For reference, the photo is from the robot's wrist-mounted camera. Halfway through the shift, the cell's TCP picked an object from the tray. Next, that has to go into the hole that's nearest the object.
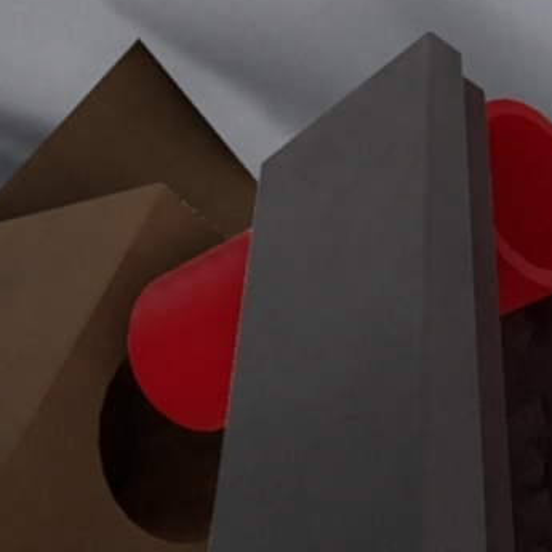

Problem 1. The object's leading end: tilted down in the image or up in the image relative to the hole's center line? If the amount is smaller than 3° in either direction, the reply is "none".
Down

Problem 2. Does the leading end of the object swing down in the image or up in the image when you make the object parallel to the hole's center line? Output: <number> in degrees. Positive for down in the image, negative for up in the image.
-13

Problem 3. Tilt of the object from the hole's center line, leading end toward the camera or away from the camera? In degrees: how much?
Toward, 6°

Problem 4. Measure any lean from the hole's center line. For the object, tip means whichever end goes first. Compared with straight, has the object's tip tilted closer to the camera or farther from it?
Closer to the camera.

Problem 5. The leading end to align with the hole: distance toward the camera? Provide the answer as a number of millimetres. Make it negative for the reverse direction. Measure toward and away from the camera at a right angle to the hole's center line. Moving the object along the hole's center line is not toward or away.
-3
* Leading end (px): (188, 353)
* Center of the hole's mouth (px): (189, 432)
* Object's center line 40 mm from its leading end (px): (495, 208)
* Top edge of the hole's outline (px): (185, 325)
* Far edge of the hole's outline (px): (274, 425)
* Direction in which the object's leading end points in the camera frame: [-0.65, 0.44, 0.62]
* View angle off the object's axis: 41°
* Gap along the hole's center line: 5 mm
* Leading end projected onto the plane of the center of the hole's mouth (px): (161, 355)
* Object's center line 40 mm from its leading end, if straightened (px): (476, 324)
